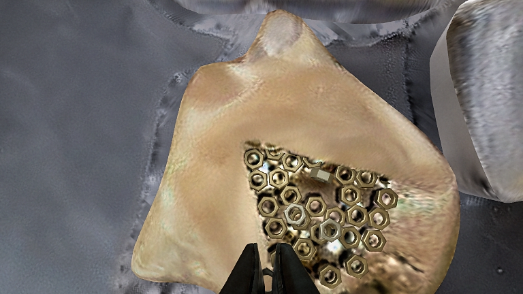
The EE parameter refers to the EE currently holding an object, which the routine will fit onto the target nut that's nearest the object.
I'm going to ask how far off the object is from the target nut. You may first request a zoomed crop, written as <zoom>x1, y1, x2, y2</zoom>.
<zoom>180, 104, 370, 294</zoom>
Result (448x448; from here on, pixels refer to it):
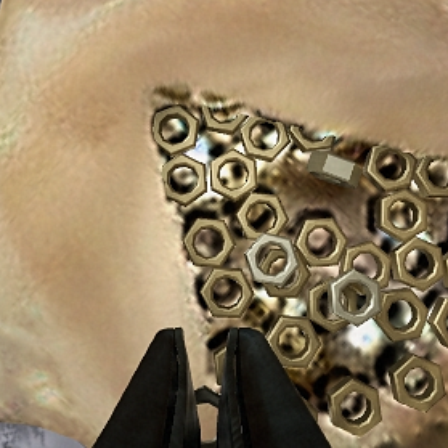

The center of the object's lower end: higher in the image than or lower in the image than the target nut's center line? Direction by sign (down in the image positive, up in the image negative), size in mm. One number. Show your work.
Leading end at [204, 420], target nut at [294, 342]
Gap along the axis ≈ 21.7 mm
Pushed straight on, it lands at [202, 390]
Its miss has a component of 47.9 px down in the image
Scale that way ≈ 6.44 px/mm
Offset = 47.9 / 6.44 = 7.4 mm
Answer: 7.4

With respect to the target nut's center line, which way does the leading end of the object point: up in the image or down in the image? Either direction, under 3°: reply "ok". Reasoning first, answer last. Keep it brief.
Leading end at [204, 420]
10 mm back along its center line: [204, 428]
If it were straight, that would be at [206, 439]
The difference has a component of 11.5 px up in the image
At about 8.81 px/mm, that's 11.5 / 8.81 = 1.3 mm
Its rear end leans asin(1.3 / 10) = 7° that way, so its leading end points down in the image
Answer: down

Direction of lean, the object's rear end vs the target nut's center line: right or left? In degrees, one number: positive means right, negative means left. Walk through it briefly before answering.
Leading end at [204, 420]
10 mm back along its center line: [204, 428]
If it were straight, that would be at [206, 439]
The difference has a component of 1.8 px left
At about 8.27 px/mm, that's 1.8 / 8.27 = 0.2 mm
Its rear end leans asin(0.2 / 10) = 1° that way, so its leading end points right
Answer: -1

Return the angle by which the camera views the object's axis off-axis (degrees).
5

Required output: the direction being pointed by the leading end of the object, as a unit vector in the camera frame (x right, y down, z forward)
[0.02, 0.32, 0.95]

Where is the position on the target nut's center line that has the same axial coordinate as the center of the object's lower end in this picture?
[315, 362]
